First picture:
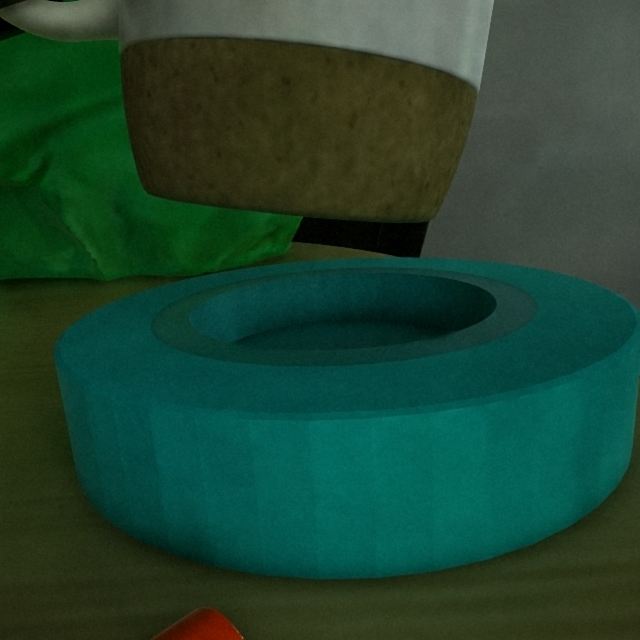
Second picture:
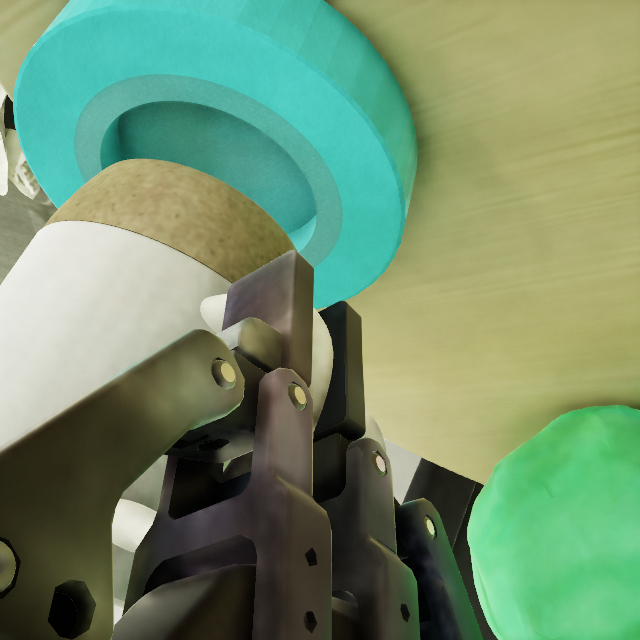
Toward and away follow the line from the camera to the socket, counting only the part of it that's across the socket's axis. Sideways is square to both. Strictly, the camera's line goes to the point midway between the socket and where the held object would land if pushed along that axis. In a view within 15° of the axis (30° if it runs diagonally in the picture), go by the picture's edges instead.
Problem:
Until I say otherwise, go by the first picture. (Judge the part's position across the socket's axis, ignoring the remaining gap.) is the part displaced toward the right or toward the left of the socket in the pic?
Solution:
toward the left

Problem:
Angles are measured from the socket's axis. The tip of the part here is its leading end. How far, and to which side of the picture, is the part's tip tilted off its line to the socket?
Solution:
9° to the left

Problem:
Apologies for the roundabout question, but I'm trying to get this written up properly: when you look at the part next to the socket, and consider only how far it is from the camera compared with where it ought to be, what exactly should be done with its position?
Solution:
Move it farther from the camera

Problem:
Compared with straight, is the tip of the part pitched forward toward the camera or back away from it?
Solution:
The tip is pitched forward toward the camera.

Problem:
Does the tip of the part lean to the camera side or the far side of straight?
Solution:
It leans to the camera side, by 2°.

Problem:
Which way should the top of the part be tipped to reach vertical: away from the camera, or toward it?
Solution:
toward
